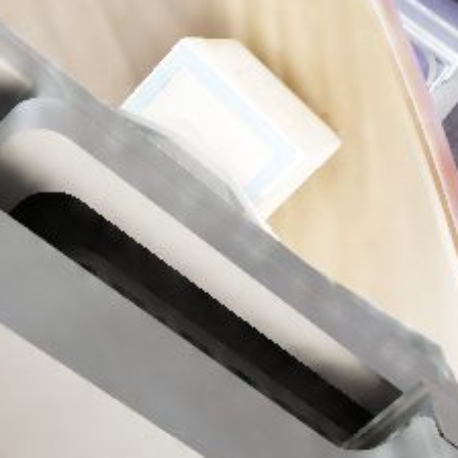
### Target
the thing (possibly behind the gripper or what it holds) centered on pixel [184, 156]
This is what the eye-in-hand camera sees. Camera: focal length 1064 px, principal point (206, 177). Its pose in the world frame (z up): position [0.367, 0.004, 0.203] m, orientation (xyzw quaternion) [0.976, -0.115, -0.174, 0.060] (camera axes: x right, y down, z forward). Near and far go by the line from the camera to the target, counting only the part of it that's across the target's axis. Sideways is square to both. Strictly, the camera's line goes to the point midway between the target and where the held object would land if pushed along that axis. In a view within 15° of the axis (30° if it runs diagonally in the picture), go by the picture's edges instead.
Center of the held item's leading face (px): (177, 240)
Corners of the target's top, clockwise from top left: (182, 37), (299, 155), (187, 271), (77, 157)
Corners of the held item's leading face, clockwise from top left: (66, 220), (188, 114), (297, 261), (166, 363)
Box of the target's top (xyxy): [77, 37, 299, 271]
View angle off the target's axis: 21.8°
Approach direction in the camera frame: [0.33, -0.16, 0.93]
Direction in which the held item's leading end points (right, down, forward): [0.37, -0.06, 0.93]
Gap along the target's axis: 4.1 mm
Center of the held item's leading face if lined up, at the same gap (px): (175, 160)
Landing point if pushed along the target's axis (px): (185, 235)

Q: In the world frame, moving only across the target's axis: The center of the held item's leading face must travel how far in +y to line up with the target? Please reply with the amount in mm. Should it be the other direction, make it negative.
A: 13.2

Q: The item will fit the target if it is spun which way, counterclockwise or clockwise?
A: counterclockwise

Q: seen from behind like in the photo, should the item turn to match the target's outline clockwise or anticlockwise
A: anticlockwise

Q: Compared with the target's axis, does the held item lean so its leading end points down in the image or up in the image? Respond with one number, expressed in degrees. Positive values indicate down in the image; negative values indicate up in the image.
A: 6.3

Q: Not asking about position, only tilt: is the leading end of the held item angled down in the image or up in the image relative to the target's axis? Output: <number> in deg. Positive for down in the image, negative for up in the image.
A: 6.3

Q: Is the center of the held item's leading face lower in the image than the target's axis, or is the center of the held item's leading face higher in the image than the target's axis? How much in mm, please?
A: Lower, 12.0 mm

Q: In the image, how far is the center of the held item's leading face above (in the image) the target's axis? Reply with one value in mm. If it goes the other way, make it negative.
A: -12.0

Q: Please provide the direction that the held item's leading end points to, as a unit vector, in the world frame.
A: [0.02, -0.11, -0.99]

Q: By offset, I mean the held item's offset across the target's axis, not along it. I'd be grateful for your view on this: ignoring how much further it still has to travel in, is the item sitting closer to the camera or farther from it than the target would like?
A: farther

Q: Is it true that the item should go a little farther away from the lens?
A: No

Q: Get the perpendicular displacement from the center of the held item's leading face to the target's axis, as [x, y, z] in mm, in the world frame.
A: [3.3, 13.2, 0.0]

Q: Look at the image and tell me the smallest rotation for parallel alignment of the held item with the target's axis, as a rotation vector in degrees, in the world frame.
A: [6, 1, 0]

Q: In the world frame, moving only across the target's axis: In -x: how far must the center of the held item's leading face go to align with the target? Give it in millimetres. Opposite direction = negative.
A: -3.3
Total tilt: 6.3°
